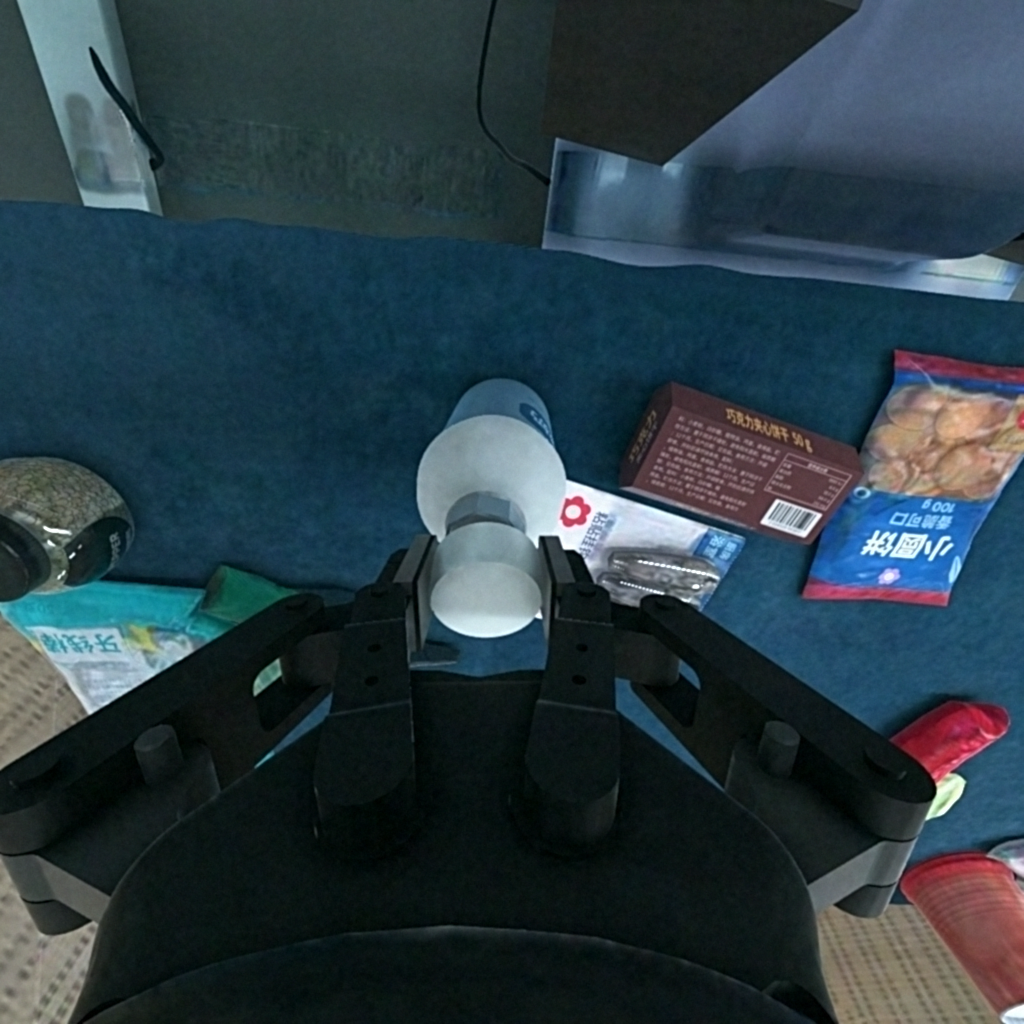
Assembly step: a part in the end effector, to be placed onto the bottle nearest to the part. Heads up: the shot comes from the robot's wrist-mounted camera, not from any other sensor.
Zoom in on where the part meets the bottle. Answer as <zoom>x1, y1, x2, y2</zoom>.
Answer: <zoom>390, 460, 560, 630</zoom>
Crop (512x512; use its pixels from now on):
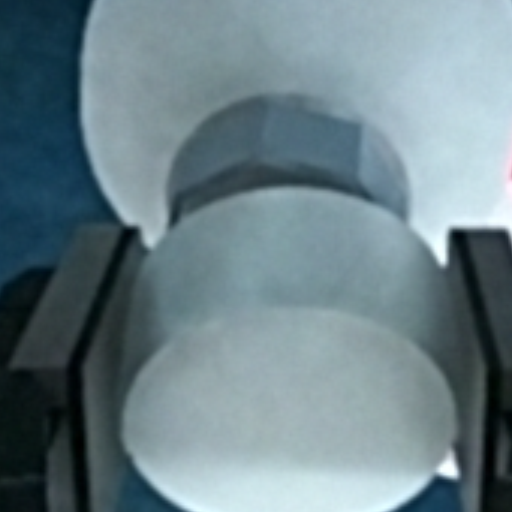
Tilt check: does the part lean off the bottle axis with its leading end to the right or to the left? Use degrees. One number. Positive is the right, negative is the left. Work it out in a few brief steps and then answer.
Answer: Leading end at (292, 312)
10 mm back along its center line: (291, 377)
If it were straight, that would be at (285, 366)
The difference has a component of 7.6 px to the right
At about 9.36 px/mm, that's 7.6 / 9.36 = 0.8 mm
Its tail end leans asin(0.8 / 10) = 5° that way, so its leading end points to the left
So: -5
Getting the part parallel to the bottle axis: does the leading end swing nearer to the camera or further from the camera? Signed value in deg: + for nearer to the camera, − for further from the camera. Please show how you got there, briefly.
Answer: Leading end at (292, 312)
10 mm back along its center line: (291, 377)
If it were straight, that would be at (285, 366)
The difference has a component of 10.7 px further from the camera
At about 7.54 px/mm, that's 10.7 / 7.54 = 1.4 mm
Its tail end leans asin(1.4 / 10) = 8° that way, so its leading end points nearer to the camera
So: -8
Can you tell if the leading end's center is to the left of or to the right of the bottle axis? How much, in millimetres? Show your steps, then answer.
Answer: Leading end at (292, 312), bottle at (279, 264)
Gap along the axis ≈ 10.4 mm
Pushed straight on, it lands at (298, 263)
Its miss has a component of 19.5 px to the right
Scale that way ≈ 8.34 px/mm
Offset = 19.5 / 8.34 = 2.3 mm
So: 2.3 mm right
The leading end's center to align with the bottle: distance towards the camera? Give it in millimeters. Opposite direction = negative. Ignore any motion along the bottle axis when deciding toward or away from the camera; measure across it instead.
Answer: -0.5
